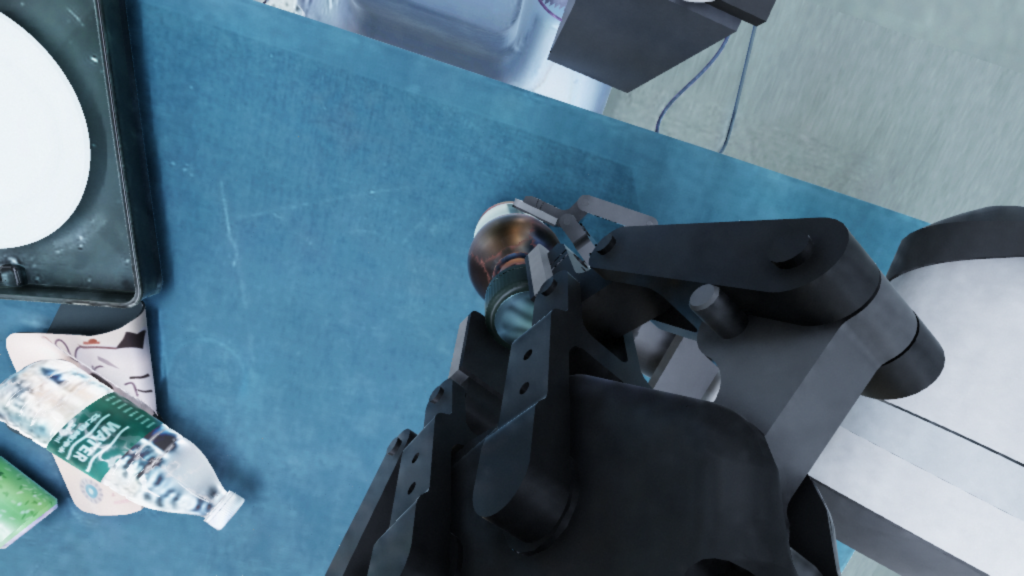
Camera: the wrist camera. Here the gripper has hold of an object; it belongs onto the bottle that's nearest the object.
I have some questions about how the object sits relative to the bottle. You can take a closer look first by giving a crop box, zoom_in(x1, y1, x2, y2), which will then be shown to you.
zoom_in(410, 120, 650, 360)
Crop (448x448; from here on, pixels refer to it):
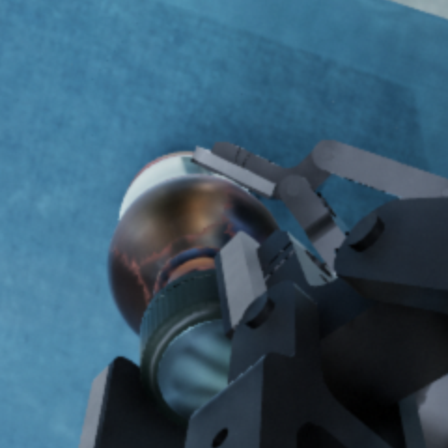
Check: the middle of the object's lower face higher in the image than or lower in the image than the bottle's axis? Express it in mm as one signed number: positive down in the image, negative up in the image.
-16
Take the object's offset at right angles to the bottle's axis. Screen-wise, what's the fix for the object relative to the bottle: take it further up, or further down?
Take it further down on the screen.
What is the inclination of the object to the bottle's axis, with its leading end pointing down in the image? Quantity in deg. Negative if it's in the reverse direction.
-13.8
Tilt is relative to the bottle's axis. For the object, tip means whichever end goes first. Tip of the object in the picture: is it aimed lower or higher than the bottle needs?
higher
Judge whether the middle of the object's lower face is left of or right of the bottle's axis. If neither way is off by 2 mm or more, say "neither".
Left
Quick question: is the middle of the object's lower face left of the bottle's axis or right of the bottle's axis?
Left
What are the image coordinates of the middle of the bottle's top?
[206, 308]
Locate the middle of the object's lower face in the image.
[210, 331]
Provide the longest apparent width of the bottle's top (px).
84
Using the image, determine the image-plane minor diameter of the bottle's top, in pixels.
80
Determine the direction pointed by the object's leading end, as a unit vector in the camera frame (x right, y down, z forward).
[-0.09, -0.48, 0.87]
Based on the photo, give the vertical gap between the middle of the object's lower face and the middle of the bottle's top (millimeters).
80
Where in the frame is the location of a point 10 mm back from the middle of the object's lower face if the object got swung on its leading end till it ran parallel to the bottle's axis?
[214, 346]
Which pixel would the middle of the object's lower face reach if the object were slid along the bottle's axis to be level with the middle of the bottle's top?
[193, 255]
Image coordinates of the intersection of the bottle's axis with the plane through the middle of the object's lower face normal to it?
[229, 405]
